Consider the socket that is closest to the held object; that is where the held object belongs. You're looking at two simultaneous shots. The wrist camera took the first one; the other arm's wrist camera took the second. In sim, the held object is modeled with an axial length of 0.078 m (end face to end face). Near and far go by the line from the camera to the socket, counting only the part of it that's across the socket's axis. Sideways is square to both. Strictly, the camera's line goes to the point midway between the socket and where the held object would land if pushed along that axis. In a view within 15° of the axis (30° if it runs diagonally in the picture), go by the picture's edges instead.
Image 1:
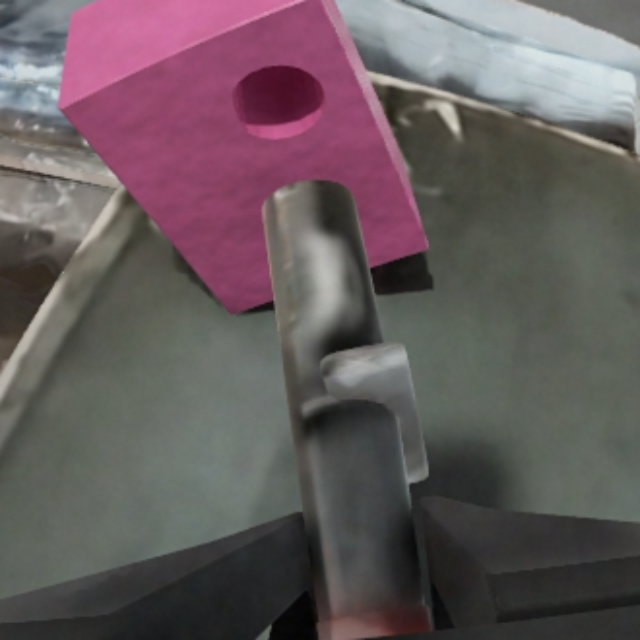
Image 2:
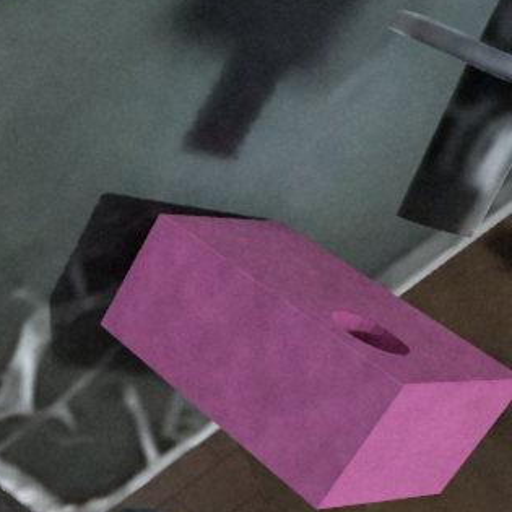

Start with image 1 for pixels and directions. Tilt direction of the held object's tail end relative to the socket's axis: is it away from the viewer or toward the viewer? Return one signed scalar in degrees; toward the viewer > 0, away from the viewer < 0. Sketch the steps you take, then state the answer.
Leading end at (307, 205)
50 mm back along its center line: (353, 483)
If it were straight, that would be at (353, 461)
The difference has a component of 26.3 px away from the viewer
At about 3.07 px/mm, that's 26.3 / 3.07 = 8.6 mm
Its tail end leans asin(8.6 / 50) = 10° that way, so its leading end points toward the viewer
Answer: -10
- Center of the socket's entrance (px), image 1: (277, 103)
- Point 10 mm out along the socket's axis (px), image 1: (283, 134)
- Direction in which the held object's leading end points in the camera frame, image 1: [-0.13, -0.96, 0.24]
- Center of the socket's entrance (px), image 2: (370, 332)
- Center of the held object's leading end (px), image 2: (433, 226)
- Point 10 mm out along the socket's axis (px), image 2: (393, 299)
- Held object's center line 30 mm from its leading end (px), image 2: (493, 103)
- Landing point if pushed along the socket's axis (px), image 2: (363, 331)
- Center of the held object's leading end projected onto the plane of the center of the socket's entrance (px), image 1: (288, 102)
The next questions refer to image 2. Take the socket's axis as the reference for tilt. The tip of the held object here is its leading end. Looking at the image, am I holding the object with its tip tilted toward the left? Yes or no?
No
